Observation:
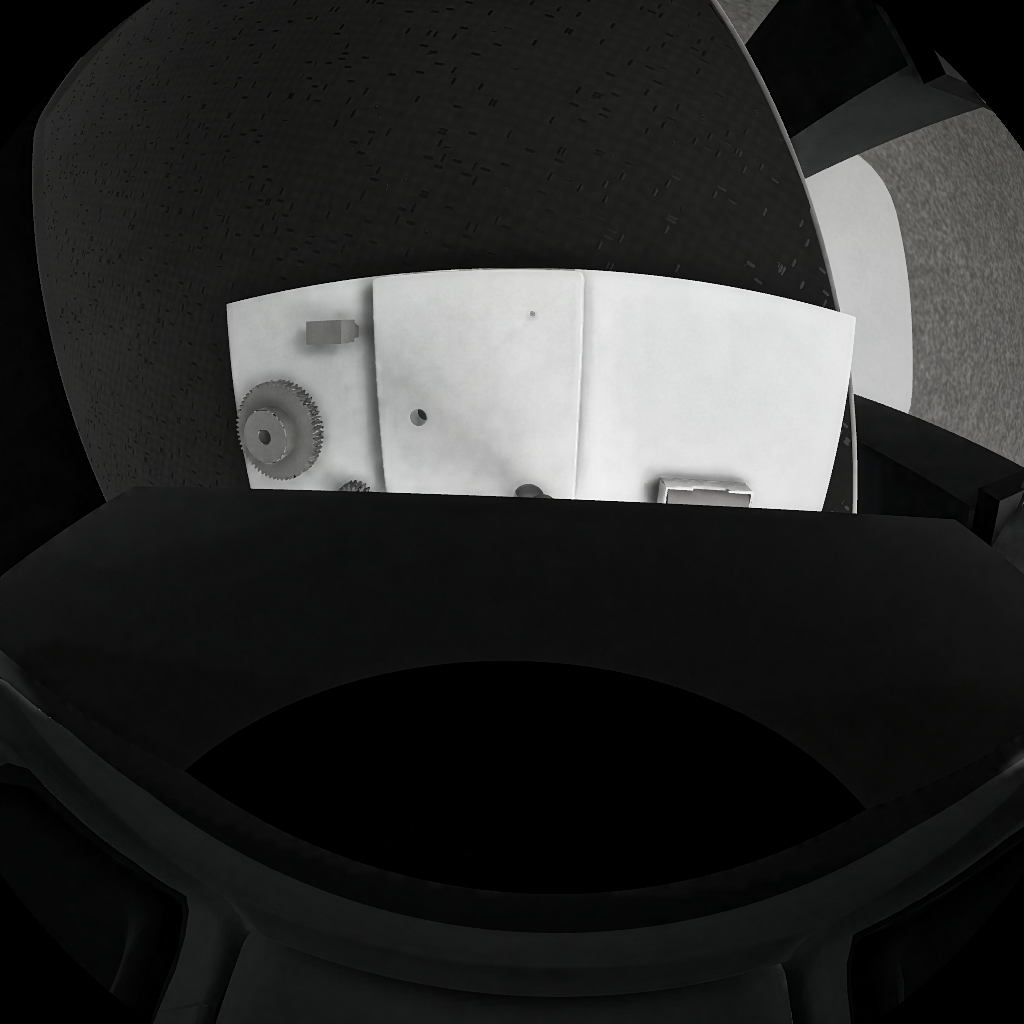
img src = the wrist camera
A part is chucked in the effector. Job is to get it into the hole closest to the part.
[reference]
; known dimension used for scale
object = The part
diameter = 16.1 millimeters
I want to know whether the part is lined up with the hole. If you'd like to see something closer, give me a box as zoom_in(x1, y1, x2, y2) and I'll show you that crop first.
zoom_in(490, 440, 610, 560)
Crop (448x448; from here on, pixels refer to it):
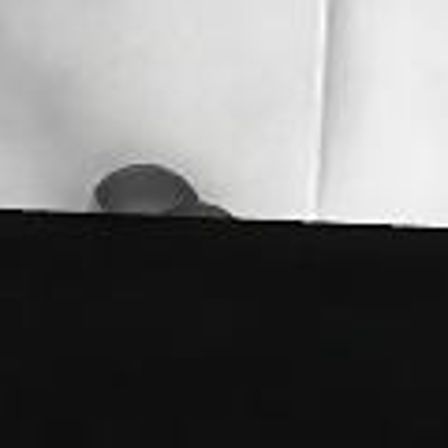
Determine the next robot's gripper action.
Swing the part's tail end 8° further from the camera, pivoting on its leading end. Shift the part 8 mm to the left and 2 mm nearer to the camera. Then push it straight in.
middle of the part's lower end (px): [196, 256]
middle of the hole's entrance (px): [144, 219]
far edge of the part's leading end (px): [189, 310]
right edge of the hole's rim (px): [202, 226]
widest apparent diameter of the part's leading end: 114 px
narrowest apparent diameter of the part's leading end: 109 px
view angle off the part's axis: 16°
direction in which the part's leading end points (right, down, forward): [0.08, -0.28, 0.96]
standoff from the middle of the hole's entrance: 6 mm
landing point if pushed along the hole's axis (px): [197, 240]
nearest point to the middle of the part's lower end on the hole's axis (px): [141, 235]
